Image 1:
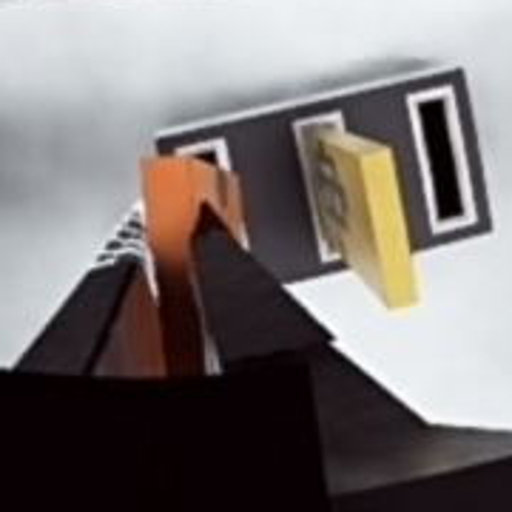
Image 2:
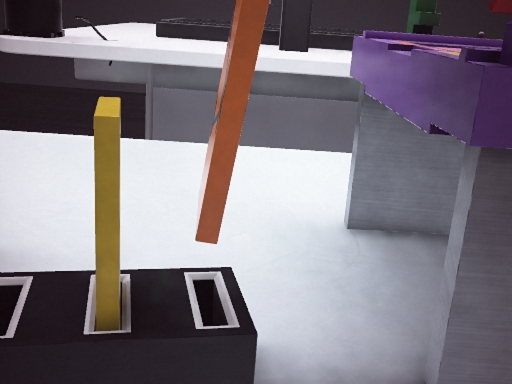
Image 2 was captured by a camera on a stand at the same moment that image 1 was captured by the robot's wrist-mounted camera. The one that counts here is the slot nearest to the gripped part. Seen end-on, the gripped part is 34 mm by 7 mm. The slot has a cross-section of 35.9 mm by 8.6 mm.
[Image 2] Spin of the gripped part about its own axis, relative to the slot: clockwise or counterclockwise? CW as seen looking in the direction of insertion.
Clockwise
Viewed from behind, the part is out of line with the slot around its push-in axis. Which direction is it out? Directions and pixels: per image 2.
Clockwise
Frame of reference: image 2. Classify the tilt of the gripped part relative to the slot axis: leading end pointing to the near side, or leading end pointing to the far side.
Far side
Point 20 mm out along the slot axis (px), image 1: (218, 227)
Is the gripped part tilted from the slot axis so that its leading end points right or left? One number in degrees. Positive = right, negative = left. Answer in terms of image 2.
-8
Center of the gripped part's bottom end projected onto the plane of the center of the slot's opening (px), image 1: (223, 222)
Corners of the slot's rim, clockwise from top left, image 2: (189, 274), (216, 273), (233, 324), (200, 325)
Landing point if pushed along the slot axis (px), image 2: (203, 294)
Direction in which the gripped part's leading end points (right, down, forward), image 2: [-0.21, 0.88, 0.43]
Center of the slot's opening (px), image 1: (215, 214)
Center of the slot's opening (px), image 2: (209, 297)
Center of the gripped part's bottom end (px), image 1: (229, 243)
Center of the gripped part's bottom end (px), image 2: (207, 217)
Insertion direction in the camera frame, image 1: [0.00, -0.06, 1.00]
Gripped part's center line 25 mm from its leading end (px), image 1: (220, 249)
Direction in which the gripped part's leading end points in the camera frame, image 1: [0.14, 0.09, 0.99]
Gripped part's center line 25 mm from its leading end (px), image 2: (220, 149)
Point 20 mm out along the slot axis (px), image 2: (212, 244)
